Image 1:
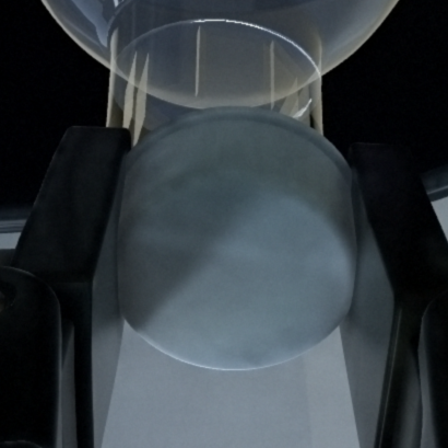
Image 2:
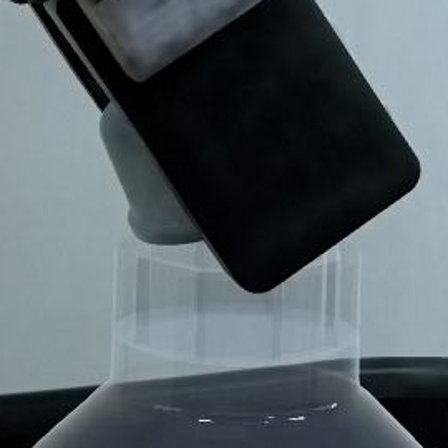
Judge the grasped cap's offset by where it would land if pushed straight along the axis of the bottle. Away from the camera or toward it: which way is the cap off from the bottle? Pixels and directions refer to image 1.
away
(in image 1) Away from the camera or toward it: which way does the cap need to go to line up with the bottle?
toward
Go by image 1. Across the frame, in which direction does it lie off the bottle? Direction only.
right
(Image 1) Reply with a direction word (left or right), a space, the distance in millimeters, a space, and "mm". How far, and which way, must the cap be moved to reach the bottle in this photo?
left 2 mm
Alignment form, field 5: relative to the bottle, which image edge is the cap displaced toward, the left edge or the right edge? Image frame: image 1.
Right edge
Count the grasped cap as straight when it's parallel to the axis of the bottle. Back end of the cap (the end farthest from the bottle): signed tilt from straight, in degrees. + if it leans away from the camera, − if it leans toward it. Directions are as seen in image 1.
-26°
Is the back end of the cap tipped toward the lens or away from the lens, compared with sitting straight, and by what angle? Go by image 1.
Toward the lens, 26°
